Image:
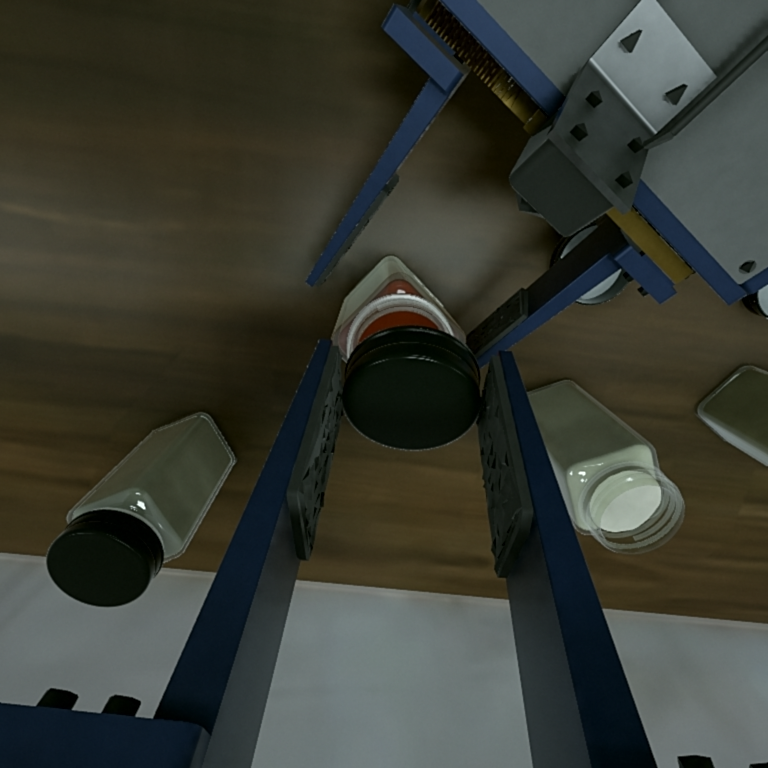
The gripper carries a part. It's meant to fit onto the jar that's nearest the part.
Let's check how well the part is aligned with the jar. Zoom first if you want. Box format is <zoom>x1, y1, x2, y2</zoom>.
<zoom>330, 250, 560, 480</zoom>
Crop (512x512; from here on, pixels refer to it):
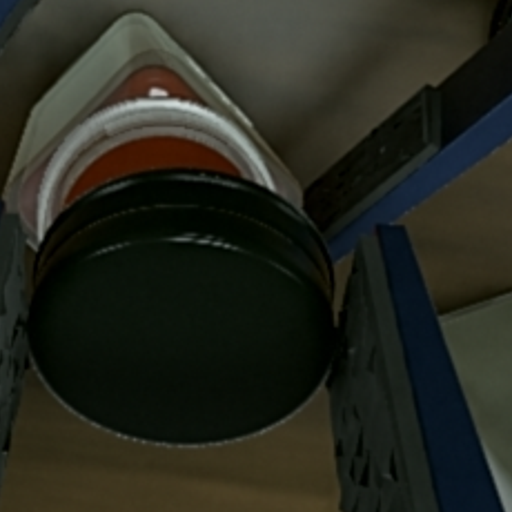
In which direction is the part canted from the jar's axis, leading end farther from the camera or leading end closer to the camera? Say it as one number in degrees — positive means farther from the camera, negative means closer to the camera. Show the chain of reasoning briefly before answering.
Leading end at (181,287)
10 mm back along its center line: (179,339)
If it were straight, that would be at (188,314)
The difference has a component of 24.6 px farther from the camera
At about 7.09 px/mm, that's 24.6 / 7.09 = 3.5 mm
Its tail end leans asin(3.5 / 10) = 20° that way, so its leading end points closer to the camera
Answer: -20
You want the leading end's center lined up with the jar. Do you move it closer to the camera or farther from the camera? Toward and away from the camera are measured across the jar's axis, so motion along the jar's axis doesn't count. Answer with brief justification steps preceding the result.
Leading end at (181,287), jar at (161,239)
Gap along the axis ≈ 14.3 mm
Pushed straight on, it lands at (173,255)
Its miss has a component of 18.4 px farther from the camera
Scale that way ≈ 6.26 px/mm
Offset = 18.4 / 6.26 = 2.9 mm
Answer: Closer
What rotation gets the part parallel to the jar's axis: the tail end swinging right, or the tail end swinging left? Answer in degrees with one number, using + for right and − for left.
11
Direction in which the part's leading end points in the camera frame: [0.08, -0.68, 0.72]
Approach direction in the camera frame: [-0.03, -0.35, 0.93]
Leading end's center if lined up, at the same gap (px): (167,270)
